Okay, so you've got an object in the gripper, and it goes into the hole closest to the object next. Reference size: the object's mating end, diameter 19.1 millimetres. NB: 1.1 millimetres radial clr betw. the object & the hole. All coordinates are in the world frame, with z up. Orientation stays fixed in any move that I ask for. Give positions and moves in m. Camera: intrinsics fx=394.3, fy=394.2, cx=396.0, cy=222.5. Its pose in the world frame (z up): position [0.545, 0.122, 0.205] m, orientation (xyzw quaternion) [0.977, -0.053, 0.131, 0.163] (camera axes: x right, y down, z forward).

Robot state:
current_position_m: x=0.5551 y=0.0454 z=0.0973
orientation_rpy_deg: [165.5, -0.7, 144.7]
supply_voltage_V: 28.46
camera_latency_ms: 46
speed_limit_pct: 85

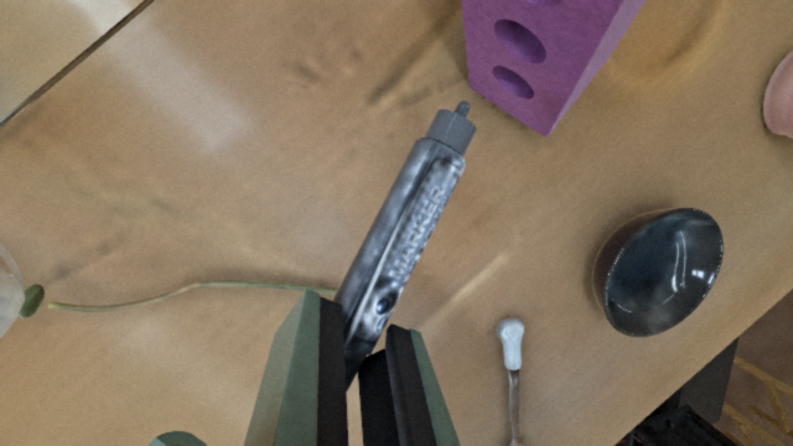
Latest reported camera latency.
46 ms
